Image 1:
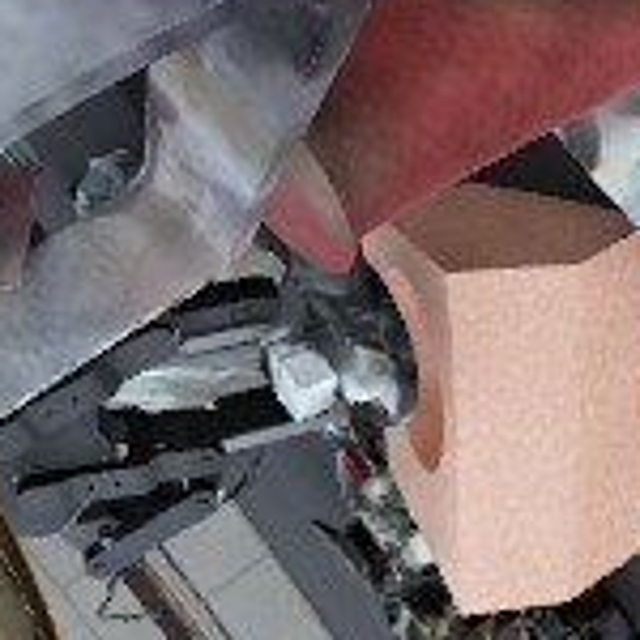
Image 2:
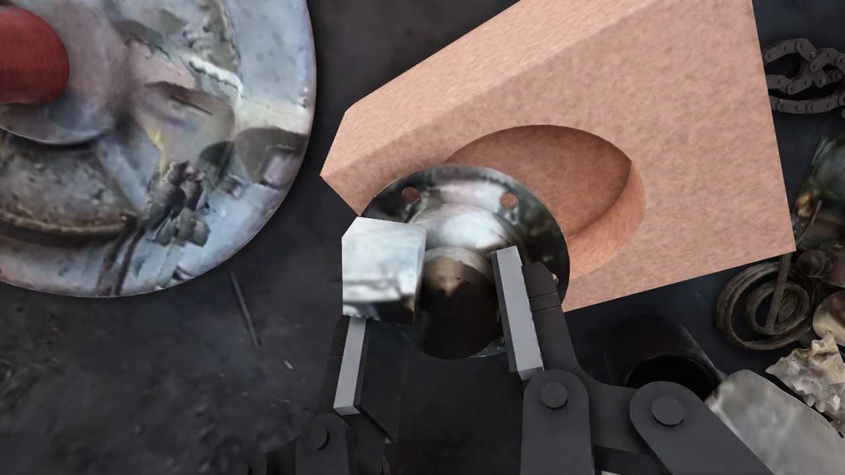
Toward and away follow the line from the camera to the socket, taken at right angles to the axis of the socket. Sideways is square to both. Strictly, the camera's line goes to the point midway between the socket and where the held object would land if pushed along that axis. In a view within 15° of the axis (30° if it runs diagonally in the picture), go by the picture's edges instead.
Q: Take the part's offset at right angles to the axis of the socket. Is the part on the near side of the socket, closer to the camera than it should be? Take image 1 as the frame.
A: Yes
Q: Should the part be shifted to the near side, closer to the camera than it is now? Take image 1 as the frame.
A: No
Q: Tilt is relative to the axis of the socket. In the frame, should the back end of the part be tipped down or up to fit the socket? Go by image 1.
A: up
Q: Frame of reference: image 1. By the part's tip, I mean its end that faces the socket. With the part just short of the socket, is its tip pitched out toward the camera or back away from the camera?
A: Back away from the camera
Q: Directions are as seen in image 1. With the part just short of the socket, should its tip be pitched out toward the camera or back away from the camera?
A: Out toward the camera
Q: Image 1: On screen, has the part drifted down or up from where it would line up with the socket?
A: Up
